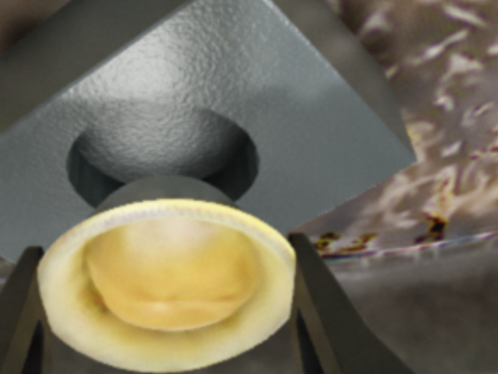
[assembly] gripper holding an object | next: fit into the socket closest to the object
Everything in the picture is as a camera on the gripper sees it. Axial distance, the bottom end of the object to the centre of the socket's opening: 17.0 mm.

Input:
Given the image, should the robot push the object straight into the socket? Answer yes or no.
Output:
No. Swing the object's tail end 9 degrees away from the camera, pivoting on its leading end. Move the object 0.6 mm left. Then guide it straight in.
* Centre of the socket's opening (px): (163, 171)
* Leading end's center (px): (166, 227)
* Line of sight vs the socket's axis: 49 degrees
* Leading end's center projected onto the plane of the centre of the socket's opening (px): (165, 170)
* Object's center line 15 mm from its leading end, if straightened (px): (167, 283)
